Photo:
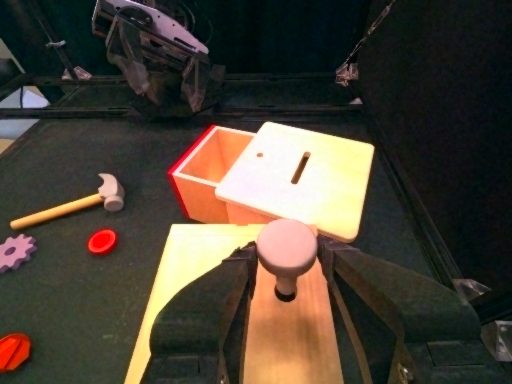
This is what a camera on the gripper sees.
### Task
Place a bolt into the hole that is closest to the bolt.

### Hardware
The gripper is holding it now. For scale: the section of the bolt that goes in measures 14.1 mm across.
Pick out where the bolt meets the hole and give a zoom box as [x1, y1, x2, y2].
[240, 220, 340, 320]
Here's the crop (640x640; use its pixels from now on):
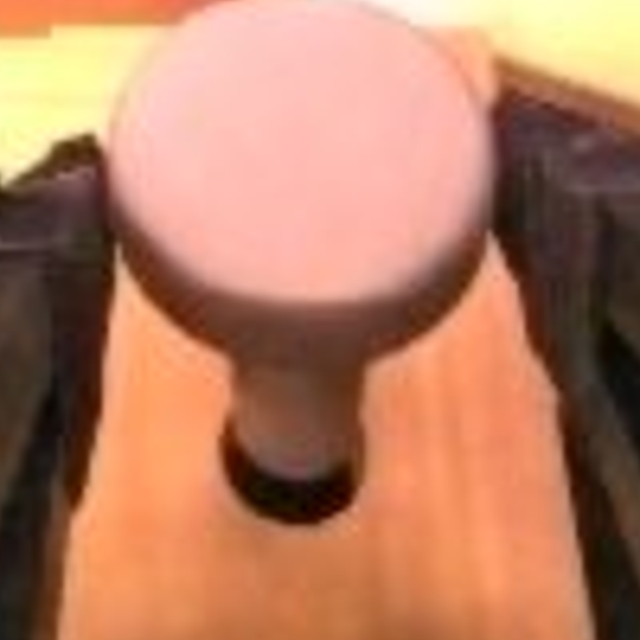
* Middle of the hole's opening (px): [293, 449]
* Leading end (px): [295, 419]
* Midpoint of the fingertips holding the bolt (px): [293, 145]
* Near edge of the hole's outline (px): [280, 524]
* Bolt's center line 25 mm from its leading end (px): [297, 308]
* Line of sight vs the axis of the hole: 21°
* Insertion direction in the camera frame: [0.03, 0.67, 0.75]
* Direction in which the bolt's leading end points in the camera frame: [0.08, 0.71, 0.70]
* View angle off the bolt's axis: 24°
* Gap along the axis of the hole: 3 mm
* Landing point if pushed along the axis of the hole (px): [294, 428]
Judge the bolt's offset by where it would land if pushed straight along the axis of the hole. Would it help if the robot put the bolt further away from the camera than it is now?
No
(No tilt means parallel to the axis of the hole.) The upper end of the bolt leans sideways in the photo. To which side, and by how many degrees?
Left, 4°
